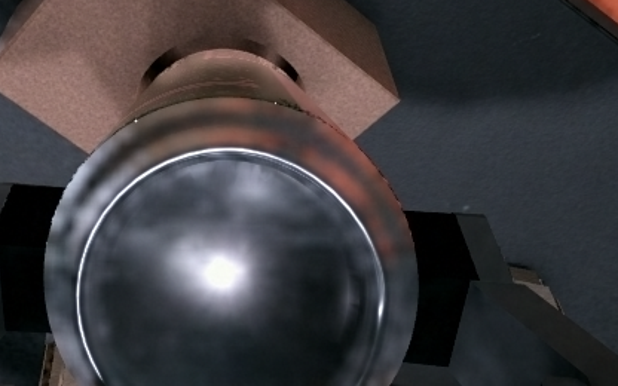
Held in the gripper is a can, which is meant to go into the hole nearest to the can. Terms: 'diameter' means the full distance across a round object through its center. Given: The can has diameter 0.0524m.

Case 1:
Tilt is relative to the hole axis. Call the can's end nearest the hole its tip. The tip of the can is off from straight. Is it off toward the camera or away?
away

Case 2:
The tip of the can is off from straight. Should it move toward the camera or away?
toward
